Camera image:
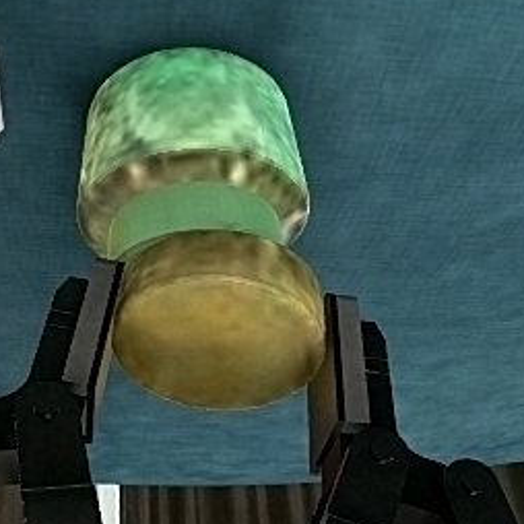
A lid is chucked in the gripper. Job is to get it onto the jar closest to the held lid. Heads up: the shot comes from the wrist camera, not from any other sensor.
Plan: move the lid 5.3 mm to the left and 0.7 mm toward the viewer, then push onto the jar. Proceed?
No. Tilt the lid's tail end 7 deg to the right and 13 deg away from the viewer, pivoting on its leading end. Then make that move, and push it straight on.
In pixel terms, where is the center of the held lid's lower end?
(221,303)
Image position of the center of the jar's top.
(197,280)
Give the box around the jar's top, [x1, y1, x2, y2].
[106, 229, 285, 322]
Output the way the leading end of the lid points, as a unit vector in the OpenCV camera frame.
[0.10, -0.54, 0.83]
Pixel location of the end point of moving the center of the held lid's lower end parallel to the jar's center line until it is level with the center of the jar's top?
(219,280)
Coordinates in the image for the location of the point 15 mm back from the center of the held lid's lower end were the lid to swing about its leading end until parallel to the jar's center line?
(225,361)
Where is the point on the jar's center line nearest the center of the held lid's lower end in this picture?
(198,303)
